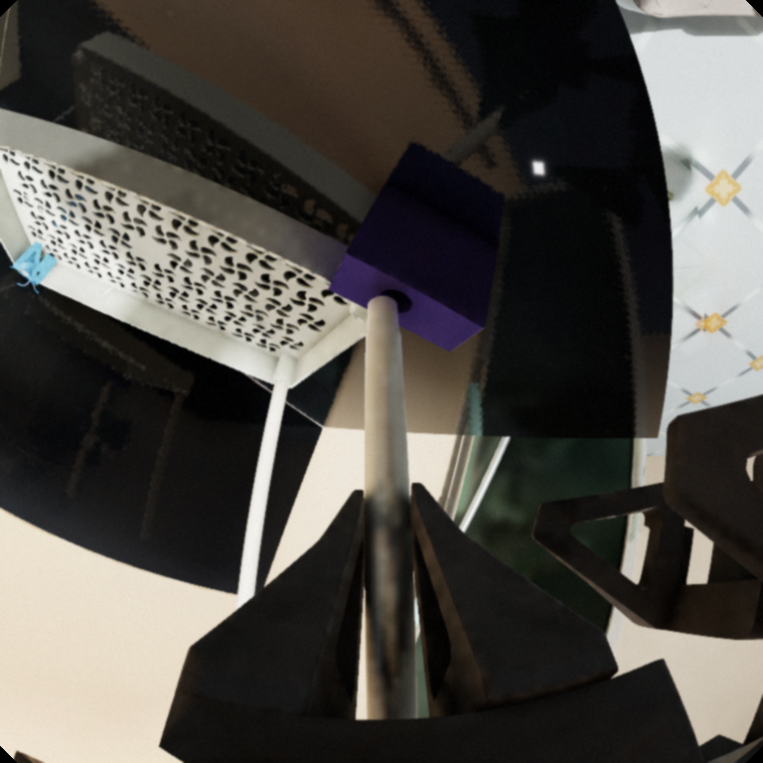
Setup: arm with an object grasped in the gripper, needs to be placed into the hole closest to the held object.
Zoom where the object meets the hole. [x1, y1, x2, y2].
[300, 240, 470, 410]
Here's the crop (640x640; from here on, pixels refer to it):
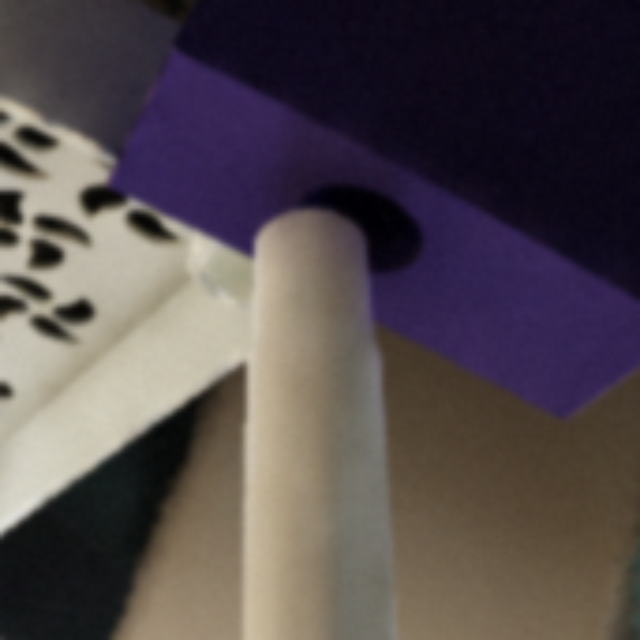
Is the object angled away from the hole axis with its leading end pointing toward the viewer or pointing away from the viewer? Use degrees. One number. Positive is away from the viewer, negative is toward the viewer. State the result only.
9
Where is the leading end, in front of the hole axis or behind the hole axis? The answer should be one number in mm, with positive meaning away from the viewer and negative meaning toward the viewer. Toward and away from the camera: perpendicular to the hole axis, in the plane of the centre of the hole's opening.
-0.9
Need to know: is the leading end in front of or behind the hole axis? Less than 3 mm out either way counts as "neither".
neither
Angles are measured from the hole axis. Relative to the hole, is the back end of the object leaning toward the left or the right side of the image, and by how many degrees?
Toward the right side, 17 degrees
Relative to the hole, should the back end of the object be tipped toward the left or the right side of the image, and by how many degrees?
Toward the left side, 17 degrees
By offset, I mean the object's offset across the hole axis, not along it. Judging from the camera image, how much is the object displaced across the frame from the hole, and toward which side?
4.8 mm toward the left
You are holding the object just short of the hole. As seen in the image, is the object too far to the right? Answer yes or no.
No
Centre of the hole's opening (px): (359, 230)
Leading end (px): (310, 242)
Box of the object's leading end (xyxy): [255, 203, 365, 278]
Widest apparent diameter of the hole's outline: 132 px
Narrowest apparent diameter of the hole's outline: 80 px
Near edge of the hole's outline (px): (375, 191)
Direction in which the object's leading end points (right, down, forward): [-0.02, -0.86, 0.52]
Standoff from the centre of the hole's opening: 4.9 mm
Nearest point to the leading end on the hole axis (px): (347, 261)
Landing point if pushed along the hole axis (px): (323, 211)
